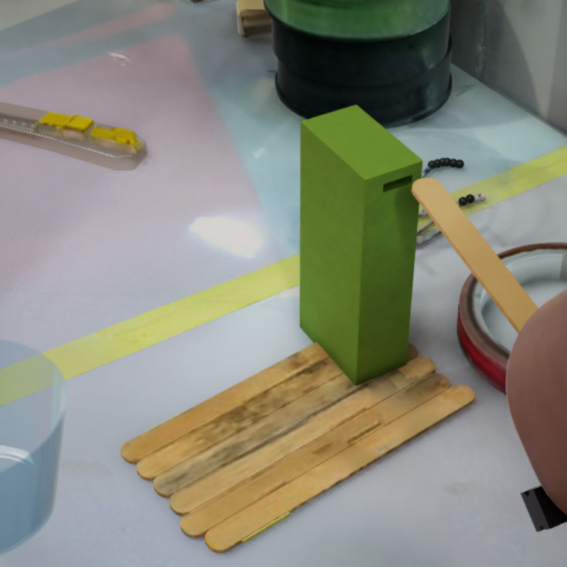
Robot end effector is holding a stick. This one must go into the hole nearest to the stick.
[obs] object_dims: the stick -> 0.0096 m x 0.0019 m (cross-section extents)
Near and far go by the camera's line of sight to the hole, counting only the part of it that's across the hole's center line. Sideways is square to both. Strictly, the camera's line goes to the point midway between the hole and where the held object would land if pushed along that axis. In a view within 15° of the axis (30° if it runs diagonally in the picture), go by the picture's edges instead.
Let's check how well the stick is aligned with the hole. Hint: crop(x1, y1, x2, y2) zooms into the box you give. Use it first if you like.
crop(330, 100, 520, 290)
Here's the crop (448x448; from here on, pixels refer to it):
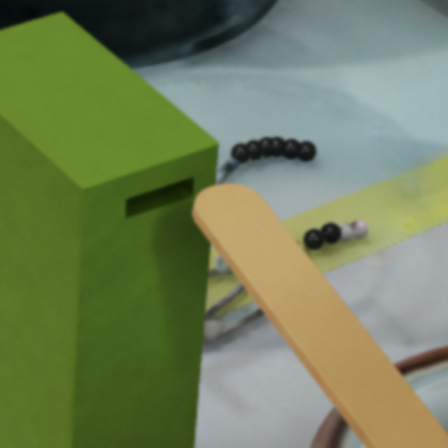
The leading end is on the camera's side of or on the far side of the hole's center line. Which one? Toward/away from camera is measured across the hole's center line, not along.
Camera's side
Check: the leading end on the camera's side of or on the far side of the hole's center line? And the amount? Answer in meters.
0.0081 m to the camera's side
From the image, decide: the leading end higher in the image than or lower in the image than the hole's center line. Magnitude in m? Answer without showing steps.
0.0054 m higher
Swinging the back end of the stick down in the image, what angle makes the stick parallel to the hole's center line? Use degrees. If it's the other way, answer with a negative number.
-9
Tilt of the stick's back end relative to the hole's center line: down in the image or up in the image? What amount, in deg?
9° down
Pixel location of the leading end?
(213, 190)
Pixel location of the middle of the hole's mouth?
(159, 197)
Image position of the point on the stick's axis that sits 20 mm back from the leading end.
(293, 293)
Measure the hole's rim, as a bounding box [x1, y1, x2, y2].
[125, 176, 194, 218]
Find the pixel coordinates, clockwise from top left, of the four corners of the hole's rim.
(126, 199), (194, 176), (192, 196), (125, 218)
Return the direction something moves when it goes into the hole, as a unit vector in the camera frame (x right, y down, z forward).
[-0.49, -0.55, 0.68]
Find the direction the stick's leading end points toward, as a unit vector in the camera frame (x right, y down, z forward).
[-0.43, -0.70, 0.57]
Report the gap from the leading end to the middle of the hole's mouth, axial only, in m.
0.0136
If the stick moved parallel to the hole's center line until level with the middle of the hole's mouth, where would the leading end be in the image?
(155, 140)
